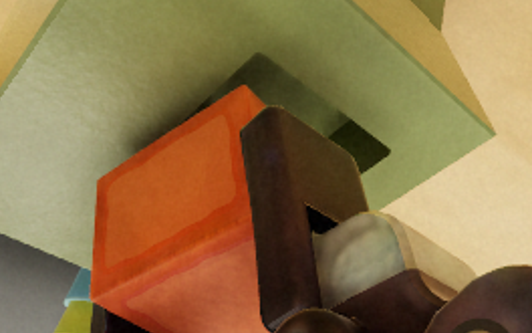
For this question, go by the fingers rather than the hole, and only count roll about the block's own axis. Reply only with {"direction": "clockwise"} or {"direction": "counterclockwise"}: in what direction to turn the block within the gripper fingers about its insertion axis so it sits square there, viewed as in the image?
{"direction": "counterclockwise"}
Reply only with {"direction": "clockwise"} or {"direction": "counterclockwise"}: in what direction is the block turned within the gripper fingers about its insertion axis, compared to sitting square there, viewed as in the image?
{"direction": "clockwise"}
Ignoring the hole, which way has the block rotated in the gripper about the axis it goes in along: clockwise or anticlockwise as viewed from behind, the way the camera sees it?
clockwise
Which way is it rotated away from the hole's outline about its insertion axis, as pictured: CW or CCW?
CW
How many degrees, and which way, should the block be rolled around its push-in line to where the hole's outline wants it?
10.3° counterclockwise.
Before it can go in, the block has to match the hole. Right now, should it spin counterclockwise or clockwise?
counterclockwise
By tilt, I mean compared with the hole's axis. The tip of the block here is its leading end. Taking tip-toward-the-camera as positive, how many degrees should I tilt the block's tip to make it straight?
-2.8 degrees
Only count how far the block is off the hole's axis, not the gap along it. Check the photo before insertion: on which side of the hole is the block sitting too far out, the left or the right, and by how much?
The left, 8 mm
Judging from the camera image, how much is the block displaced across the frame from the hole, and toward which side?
8 mm toward the left
